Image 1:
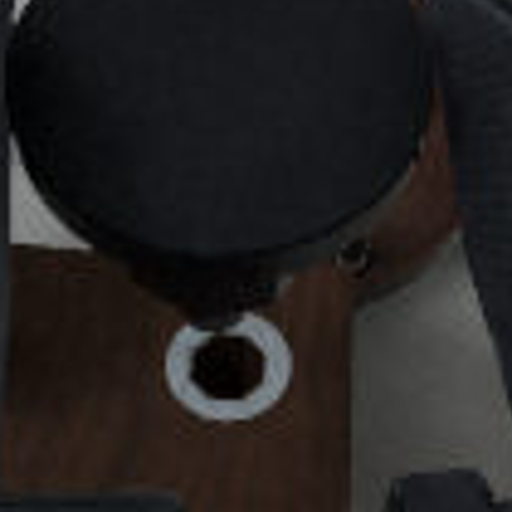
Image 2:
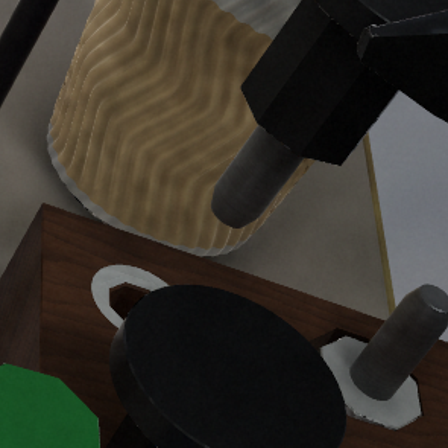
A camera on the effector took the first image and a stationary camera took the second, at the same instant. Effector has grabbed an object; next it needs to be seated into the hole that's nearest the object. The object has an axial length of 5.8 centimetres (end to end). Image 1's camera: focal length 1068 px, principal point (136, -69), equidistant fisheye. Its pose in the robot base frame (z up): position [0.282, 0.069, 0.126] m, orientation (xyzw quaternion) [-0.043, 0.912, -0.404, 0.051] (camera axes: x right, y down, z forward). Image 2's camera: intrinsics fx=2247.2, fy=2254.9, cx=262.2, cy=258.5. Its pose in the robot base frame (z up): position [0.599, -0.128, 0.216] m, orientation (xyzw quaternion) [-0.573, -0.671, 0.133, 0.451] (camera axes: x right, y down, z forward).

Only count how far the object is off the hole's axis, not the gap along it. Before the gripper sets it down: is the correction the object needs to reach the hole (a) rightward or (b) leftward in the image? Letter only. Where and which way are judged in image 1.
a

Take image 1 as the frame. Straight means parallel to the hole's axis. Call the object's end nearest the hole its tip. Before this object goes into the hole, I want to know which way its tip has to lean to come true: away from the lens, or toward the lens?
Toward the lens

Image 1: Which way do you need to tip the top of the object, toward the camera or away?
away

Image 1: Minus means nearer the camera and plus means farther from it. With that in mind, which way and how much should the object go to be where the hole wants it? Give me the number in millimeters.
+4.3 mm

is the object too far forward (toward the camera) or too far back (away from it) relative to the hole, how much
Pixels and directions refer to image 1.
too far forward, 4.3 mm

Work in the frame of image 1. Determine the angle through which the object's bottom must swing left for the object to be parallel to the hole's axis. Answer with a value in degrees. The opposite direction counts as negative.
-0.9

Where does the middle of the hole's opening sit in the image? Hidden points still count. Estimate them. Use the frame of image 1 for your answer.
(228, 364)

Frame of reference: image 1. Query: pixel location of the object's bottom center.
(212, 310)

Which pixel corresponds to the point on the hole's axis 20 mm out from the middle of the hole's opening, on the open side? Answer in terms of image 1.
(230, 307)

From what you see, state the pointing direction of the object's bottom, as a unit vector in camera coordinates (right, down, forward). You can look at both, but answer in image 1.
[0.05, 0.69, 0.72]

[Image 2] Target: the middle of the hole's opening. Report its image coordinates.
(140, 303)

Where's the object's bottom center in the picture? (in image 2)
(227, 214)

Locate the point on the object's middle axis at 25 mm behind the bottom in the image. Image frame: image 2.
(300, 114)

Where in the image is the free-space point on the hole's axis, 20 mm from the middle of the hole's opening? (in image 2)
(187, 227)

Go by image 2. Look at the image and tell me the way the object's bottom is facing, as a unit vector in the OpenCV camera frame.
[-0.52, 0.68, 0.51]

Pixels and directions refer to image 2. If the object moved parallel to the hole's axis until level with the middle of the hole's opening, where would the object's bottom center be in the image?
(162, 318)

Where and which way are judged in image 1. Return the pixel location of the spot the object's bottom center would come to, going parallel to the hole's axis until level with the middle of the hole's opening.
(212, 387)
